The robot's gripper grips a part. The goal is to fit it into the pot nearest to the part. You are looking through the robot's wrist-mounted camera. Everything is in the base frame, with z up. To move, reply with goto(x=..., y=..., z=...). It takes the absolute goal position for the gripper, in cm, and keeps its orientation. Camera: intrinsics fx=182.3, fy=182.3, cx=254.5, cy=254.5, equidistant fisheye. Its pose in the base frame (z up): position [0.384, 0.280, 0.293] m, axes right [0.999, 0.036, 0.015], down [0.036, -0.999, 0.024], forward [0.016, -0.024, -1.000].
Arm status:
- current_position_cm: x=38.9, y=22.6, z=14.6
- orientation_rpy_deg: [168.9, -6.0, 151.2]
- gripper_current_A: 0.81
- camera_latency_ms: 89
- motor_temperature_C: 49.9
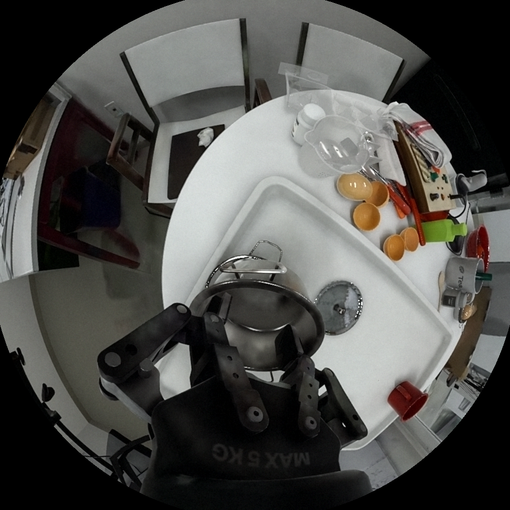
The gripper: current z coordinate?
14.6
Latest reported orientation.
[168.9, -6.0, 151.2]
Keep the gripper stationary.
goto(x=38.9, y=22.6, z=14.6)
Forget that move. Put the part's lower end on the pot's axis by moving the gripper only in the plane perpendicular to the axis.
goto(x=37.6, y=21.7, z=14.6)
